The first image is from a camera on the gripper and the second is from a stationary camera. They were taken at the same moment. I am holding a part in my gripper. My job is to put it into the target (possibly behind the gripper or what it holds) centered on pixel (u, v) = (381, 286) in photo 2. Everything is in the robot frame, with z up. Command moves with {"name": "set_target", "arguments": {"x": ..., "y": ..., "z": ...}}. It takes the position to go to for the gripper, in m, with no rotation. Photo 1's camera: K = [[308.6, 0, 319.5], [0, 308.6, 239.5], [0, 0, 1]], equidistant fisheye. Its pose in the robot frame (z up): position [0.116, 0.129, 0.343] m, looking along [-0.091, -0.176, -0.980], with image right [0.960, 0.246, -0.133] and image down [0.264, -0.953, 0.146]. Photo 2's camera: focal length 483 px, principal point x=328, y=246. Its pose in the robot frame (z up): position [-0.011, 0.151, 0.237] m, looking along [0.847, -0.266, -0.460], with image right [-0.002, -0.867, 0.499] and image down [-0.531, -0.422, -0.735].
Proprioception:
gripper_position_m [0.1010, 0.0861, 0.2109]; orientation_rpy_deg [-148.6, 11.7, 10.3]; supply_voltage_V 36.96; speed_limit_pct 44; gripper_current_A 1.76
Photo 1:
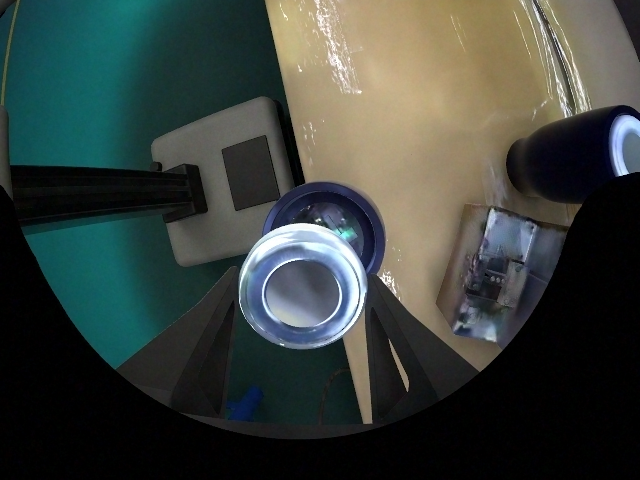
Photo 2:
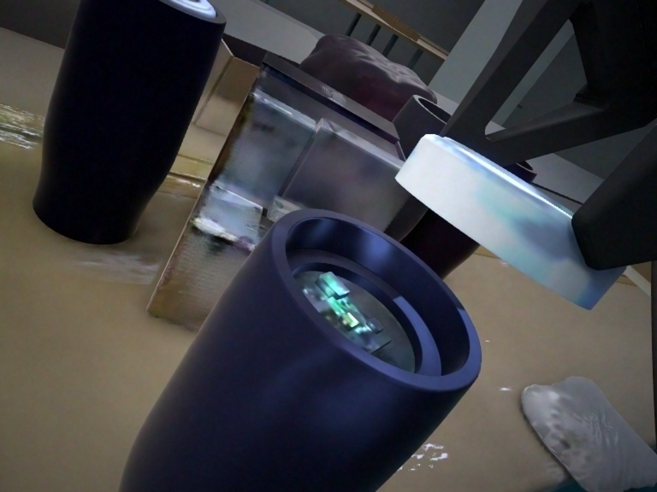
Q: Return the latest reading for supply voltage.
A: 36.96 V

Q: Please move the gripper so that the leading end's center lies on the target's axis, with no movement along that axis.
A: {"name": "set_target", "arguments": {"x": 0.1029, "y": 0.1013, "z": 0.2109}}

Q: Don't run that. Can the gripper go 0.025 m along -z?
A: {"name": "set_target", "arguments": {"x": 0.1010, "y": 0.0861, "z": 0.1859}}
